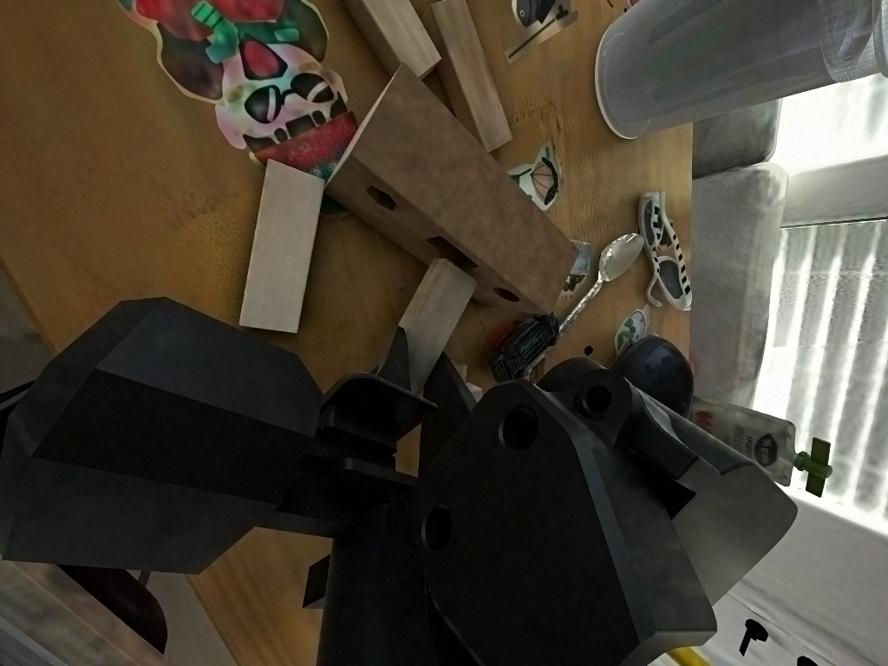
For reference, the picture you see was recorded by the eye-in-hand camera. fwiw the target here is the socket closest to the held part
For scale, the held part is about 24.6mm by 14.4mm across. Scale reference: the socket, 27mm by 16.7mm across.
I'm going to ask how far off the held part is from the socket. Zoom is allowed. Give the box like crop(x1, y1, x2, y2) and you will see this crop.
crop(350, 190, 560, 400)
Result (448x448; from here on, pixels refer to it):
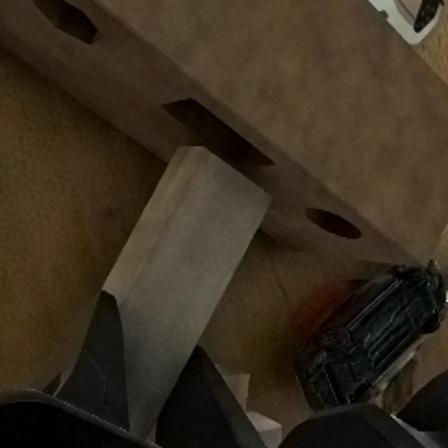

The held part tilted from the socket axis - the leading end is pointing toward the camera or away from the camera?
toward

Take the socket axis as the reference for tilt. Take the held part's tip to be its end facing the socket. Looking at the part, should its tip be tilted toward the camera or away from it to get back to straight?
away

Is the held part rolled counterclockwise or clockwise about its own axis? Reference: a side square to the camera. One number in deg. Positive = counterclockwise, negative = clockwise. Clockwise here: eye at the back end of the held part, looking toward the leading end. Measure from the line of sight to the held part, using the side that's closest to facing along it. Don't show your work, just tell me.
-26

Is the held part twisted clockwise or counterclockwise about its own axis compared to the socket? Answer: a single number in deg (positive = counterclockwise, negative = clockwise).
+1

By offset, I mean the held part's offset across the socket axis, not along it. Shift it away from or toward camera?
Toward

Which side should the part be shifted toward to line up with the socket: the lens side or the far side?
the lens side

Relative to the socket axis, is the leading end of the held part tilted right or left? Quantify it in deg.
right, 1°

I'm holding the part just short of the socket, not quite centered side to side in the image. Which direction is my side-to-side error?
Rightward.

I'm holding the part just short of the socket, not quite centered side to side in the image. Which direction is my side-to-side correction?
Leftward.
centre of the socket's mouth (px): [217, 135]
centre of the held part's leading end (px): [226, 172]
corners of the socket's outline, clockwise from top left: [158, 105], [192, 97], [277, 164], [239, 166]
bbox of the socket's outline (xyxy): [158, 97, 277, 166]
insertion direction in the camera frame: [0.45, -0.89, 0.11]
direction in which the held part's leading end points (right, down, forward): [0.47, -0.88, 0.05]
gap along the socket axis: 3.1 mm
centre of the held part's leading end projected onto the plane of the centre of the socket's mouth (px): [231, 161]
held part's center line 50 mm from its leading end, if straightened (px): [136, 347]
